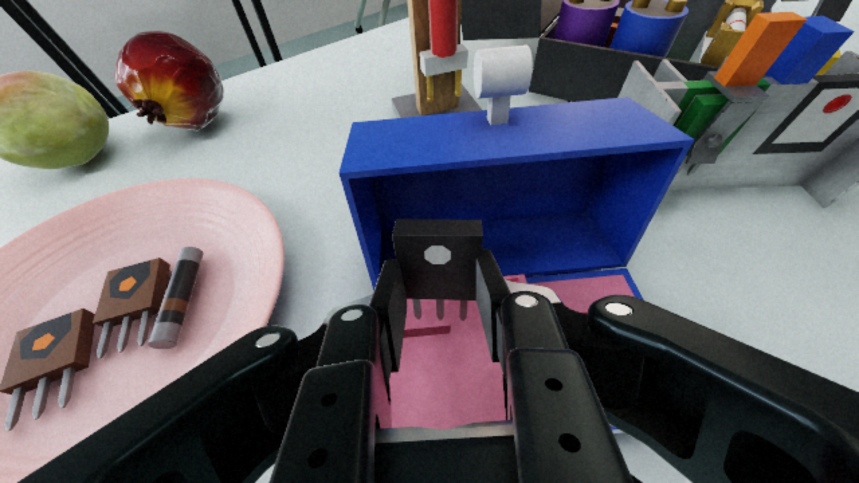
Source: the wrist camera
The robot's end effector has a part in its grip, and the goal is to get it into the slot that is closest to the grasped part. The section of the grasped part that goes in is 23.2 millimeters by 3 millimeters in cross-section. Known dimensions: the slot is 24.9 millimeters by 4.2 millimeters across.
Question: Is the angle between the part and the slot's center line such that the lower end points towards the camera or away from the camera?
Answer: towards

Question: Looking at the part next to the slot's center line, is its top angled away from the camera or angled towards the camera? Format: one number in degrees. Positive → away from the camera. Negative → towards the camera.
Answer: +11

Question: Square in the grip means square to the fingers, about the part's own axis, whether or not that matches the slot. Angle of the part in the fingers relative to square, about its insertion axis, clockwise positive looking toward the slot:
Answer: +6°

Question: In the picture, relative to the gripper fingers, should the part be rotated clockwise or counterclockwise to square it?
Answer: It should be rotated counterclockwise.

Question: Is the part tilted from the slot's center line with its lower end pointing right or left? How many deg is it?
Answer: left, 1 deg

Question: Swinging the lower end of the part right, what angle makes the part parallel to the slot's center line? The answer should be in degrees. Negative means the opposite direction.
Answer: +1

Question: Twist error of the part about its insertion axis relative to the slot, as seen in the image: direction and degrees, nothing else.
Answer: clockwise 8°

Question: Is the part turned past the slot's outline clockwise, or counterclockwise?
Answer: clockwise

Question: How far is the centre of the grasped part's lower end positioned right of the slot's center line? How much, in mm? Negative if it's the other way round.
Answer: +7.7
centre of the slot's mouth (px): (425, 331)
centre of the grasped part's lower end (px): (440, 319)
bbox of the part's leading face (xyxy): [416, 317, 464, 322]
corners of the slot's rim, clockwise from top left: (399, 329), (450, 325), (451, 333), (400, 338)
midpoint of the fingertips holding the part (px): (439, 276)
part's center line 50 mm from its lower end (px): (437, 235)
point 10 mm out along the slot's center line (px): (424, 323)
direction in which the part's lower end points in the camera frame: [0.04, 0.75, 0.67]
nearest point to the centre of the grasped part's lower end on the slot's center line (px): (423, 321)
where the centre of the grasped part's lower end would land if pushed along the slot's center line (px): (441, 330)
